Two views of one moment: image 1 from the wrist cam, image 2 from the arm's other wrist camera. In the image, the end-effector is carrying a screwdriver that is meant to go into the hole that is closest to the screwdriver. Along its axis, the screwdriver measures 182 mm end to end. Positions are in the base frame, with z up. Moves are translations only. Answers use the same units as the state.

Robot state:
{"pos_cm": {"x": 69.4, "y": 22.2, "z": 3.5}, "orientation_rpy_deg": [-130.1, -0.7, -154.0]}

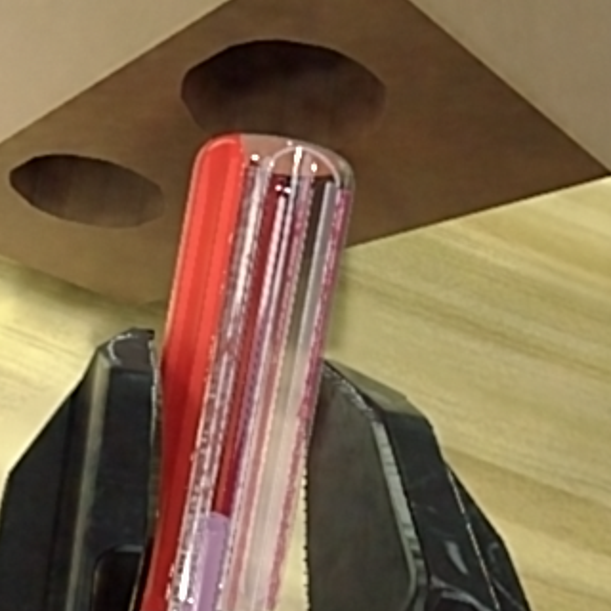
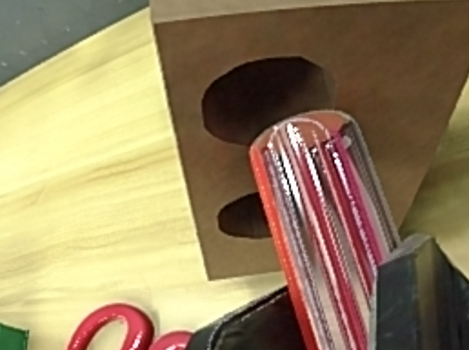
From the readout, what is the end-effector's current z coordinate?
3.5
